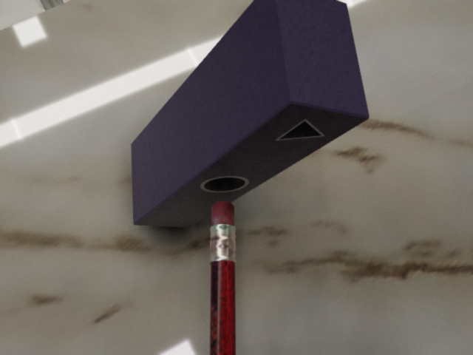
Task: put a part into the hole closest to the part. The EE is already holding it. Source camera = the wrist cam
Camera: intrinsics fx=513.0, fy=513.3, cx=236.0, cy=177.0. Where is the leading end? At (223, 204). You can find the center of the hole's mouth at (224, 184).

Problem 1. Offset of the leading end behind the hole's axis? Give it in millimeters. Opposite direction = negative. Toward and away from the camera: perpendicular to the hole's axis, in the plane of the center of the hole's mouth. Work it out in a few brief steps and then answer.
Leading end at (223, 204), hole at (224, 184)
Gap along the axis ≈ 3.8 mm
Pushed straight in, it lands at (222, 192)
Its miss has a component of 8.1 px away from the viewer
Scale that way ≈ 1.0 px/mm
Offset = 8.1 / 1.0 = 8.1 mm
Answer: 8.1
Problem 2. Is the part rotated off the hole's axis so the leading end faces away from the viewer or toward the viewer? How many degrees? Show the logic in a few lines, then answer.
If it were straight, the part would be seen about 73° from end-on
It's seen about 69° from end-on
Its rear end leans 73 - 69 = 4° toward the viewer, so its leading end points away from the viewer
Answer: Away, 4 deg
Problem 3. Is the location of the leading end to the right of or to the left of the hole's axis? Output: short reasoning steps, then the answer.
Leading end at (223, 204), hole at (224, 184)
Gap along the axis ≈ 3.8 mm
Pushed straight in, it lands at (222, 192)
Its miss has a component of 3.4 px to the left
Scale that way ≈ 3.17 px/mm
Offset = 3.4 / 3.17 = 1.1 mm
Answer: Left
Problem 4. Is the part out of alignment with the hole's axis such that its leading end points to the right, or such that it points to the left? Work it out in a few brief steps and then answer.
Leading end at (223, 204)
30 mm back along its center line: (222, 298)
If it were straight, that would be at (231, 299)
The difference has a component of 8.5 px to the left
At about 3.35 px/mm, that's 8.5 / 3.35 = 2.5 mm
Its rear end leans asin(2.5 / 30) = 5° that way, so its leading end points to the right
Answer: Right
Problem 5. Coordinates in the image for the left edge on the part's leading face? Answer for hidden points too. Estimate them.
(211, 204)
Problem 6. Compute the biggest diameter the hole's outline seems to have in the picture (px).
41 px
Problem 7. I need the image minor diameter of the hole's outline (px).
13 px
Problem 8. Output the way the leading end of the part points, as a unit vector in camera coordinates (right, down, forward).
[-0.01, -0.91, 0.41]
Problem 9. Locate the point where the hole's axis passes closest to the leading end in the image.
(225, 196)
